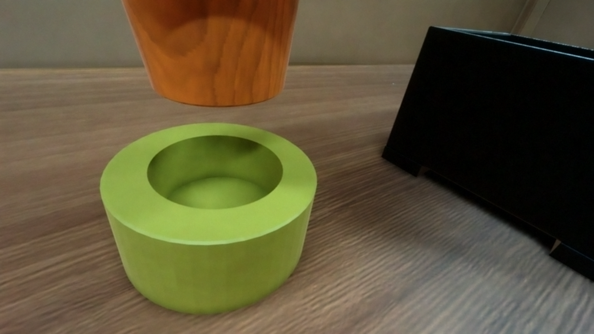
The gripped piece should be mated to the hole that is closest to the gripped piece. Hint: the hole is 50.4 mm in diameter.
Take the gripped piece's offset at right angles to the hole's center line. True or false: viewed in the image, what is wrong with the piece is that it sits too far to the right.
True
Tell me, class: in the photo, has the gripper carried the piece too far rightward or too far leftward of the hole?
It has carried it too far rightward.
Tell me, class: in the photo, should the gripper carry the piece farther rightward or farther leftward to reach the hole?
It should carry it farther leftward.
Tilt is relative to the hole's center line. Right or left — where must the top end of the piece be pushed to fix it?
It must be pushed to the right.
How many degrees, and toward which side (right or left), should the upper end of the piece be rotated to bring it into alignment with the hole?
4° to the right
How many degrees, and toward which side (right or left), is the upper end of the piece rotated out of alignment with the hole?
4° to the left
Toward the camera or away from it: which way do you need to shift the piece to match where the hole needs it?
Toward
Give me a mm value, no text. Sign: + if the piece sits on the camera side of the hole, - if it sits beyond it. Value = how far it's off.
-7
